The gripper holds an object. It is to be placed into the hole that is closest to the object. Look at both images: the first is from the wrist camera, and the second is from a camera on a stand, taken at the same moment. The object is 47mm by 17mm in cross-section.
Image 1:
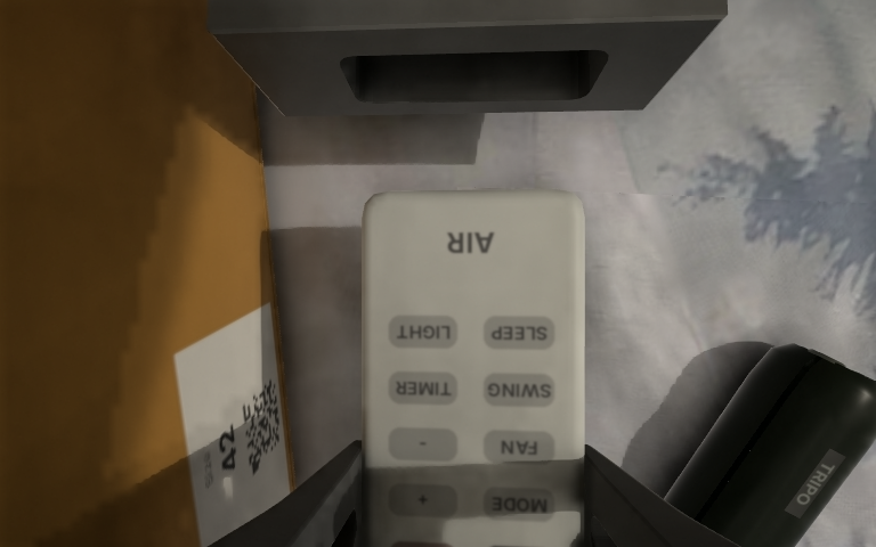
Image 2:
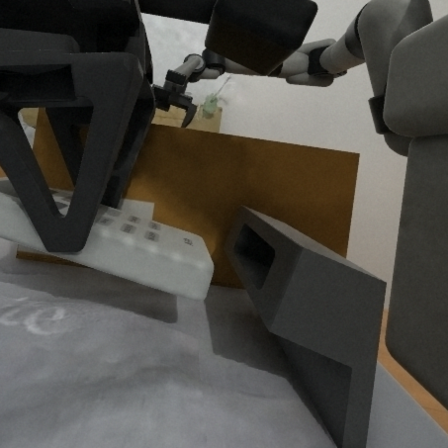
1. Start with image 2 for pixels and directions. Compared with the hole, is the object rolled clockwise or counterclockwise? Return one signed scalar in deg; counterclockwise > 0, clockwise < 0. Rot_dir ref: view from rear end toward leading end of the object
1
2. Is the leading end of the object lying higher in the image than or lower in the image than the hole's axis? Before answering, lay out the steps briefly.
Leading end at x=204, y=265, hole at x=250, y=251
Gap along the axis ≈ 18.4 mm
Pushed straight in, it lands at x=238, y=279
Its miss has a component of 31.3 px down in the image
Scale that way ≈ 2.09 px/mm
Offset = 31.3 / 2.09 = 15.0 mm
Answer: Lower
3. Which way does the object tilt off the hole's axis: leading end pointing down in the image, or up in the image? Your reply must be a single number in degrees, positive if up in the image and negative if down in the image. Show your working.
Leading end at x=204, y=265
50 mm back along its center line: x=110, y=234
If it were straight, that would be at x=113, y=225
The difference has a component of 9.5 px down in the image
At about 2.1 px/mm, that's 9.5 / 2.1 = 4.5 mm
Its rear end leans asin(4.5 / 50) = 5° that way, so its leading end points up in the image
Answer: 5
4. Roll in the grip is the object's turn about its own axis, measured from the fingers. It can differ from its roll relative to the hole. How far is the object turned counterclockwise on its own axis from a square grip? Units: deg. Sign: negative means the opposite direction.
2
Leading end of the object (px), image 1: x=471, y=194
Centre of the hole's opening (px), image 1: x=471, y=79
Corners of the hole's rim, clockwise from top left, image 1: x=335, y=56, x=614, y=49, x=585, y=99, x=358, y=104
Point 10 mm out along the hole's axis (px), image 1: x=471, y=129
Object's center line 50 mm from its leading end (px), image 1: x=471, y=417
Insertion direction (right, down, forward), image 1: [0.00, -1.00, 0.09]
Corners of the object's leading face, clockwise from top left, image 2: x=204, y=237, x=217, y=266, x=205, y=304, x=196, y=264
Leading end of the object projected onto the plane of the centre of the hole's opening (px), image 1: x=471, y=114
